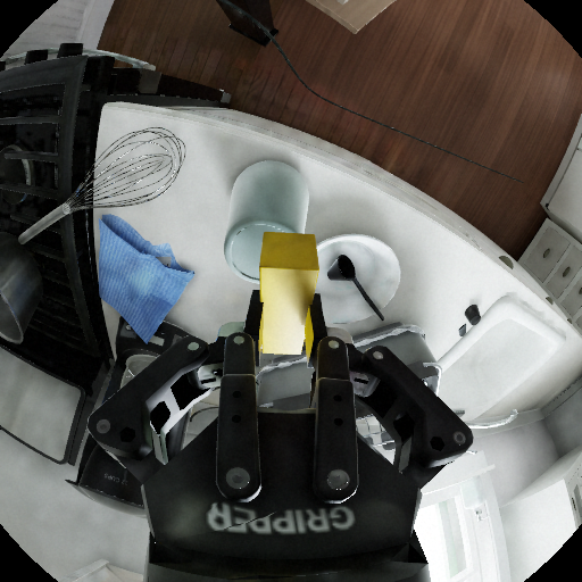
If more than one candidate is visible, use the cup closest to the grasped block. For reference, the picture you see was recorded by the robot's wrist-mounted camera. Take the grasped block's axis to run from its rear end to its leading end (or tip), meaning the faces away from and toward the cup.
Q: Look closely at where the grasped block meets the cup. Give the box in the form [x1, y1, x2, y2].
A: [180, 150, 380, 350]
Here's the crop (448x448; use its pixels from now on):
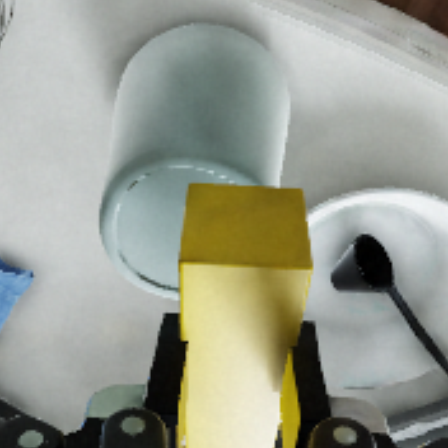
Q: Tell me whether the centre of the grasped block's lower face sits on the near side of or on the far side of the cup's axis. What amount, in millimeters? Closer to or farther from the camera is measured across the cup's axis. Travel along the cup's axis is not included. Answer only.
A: Far side, 3 mm
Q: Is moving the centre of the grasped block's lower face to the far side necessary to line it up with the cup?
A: No
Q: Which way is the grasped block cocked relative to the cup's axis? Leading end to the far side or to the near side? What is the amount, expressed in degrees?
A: Near side, 10°
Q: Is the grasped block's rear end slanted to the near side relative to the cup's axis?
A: No
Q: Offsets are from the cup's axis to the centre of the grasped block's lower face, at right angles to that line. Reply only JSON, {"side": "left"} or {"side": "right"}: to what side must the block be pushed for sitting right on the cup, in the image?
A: {"side": "left"}
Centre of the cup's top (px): (185, 231)
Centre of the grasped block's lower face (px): (236, 303)
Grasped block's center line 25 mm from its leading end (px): (235, 377)
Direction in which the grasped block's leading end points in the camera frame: [-0.01, -0.75, 0.66]
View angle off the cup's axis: 31°
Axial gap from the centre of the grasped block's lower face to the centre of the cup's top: 32 mm
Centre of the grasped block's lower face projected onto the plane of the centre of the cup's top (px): (235, 242)
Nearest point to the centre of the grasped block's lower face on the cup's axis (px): (177, 292)
